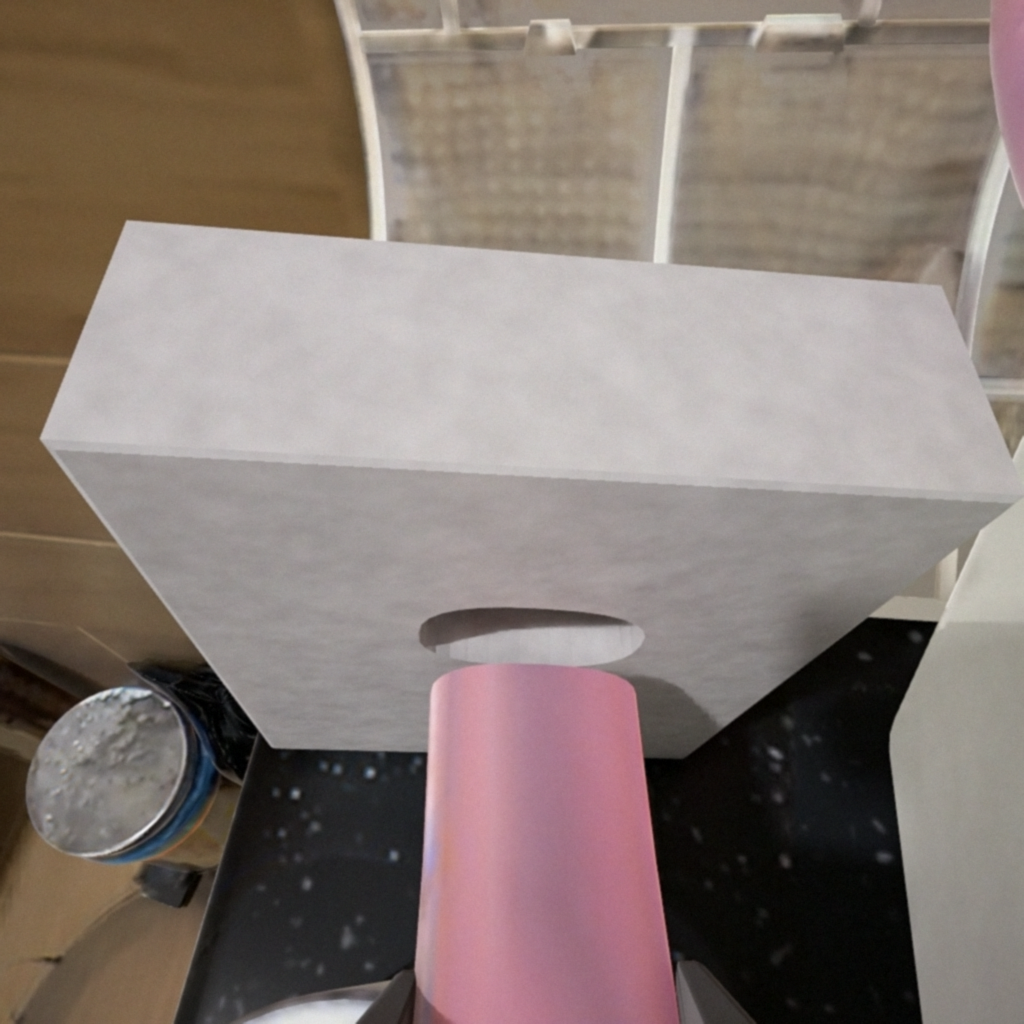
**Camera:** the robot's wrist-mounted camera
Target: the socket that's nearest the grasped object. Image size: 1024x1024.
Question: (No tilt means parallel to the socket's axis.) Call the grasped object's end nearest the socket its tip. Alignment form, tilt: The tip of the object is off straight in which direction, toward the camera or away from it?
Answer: The tip is off straight by 11° away from the camera.
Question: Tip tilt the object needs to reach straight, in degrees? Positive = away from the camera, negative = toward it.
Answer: -11°
